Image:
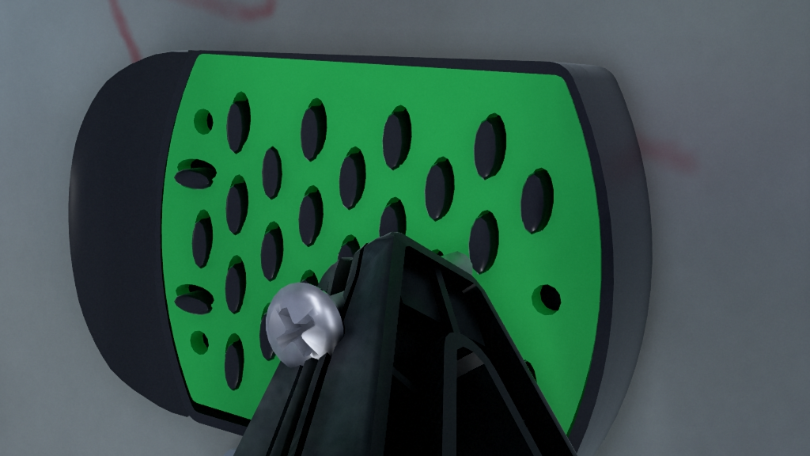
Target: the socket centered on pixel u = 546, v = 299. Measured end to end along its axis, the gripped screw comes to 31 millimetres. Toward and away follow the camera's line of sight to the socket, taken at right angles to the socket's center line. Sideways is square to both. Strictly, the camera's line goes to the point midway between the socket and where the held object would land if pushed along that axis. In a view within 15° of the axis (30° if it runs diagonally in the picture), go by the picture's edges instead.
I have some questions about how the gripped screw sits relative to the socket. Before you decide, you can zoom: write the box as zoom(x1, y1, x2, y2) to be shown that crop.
zoom(230, 76, 610, 456)
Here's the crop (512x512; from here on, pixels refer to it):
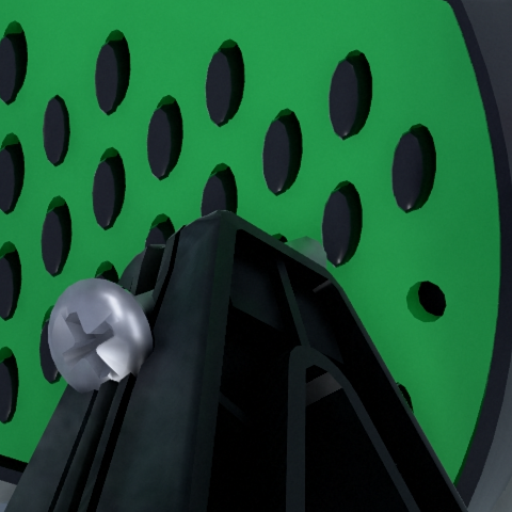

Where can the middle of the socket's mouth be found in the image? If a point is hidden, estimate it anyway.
(426, 301)

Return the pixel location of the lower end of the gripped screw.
(306, 258)

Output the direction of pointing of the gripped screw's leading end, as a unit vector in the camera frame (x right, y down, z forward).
[0.49, -0.14, 0.86]

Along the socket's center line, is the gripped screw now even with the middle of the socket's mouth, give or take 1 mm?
no

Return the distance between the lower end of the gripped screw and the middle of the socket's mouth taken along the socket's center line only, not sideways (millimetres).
26 mm

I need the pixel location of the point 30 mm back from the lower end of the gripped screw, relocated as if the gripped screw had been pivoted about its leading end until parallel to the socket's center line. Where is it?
(89, 335)

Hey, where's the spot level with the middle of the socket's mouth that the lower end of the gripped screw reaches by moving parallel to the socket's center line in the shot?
(421, 218)

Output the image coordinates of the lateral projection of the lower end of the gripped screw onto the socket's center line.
(313, 359)

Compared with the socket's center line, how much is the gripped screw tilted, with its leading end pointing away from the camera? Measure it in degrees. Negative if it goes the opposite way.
1

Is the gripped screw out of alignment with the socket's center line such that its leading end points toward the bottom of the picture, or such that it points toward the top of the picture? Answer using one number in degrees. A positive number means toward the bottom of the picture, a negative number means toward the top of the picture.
-1
